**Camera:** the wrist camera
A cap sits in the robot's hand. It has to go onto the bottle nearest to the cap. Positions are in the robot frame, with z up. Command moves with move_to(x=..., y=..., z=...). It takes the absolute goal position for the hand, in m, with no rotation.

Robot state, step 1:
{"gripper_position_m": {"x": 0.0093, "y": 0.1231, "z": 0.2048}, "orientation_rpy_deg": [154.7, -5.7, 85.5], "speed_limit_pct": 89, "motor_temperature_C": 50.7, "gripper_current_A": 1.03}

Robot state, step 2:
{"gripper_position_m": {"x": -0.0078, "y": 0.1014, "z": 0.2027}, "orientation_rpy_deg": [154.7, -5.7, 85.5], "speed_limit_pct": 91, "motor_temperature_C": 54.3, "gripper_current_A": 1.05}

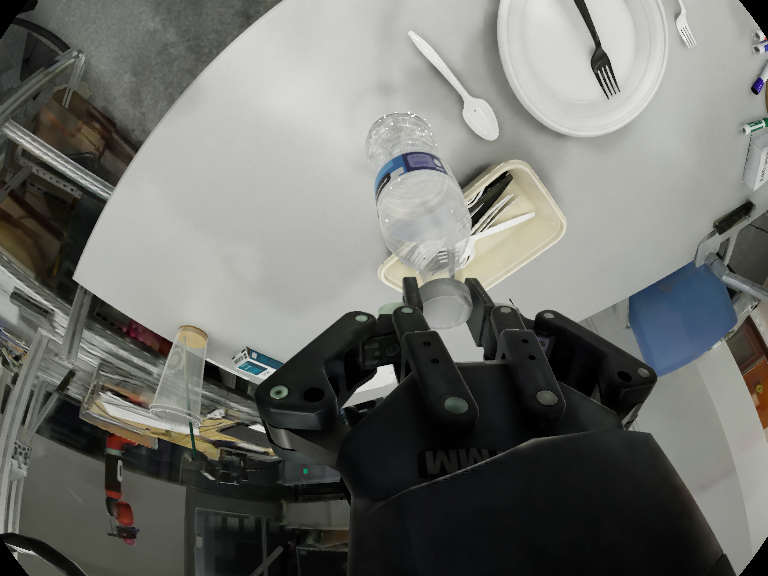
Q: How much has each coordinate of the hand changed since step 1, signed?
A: {"x": -0.0171, "y": -0.0217, "z": -0.0021}

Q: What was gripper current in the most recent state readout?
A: 1.05 A
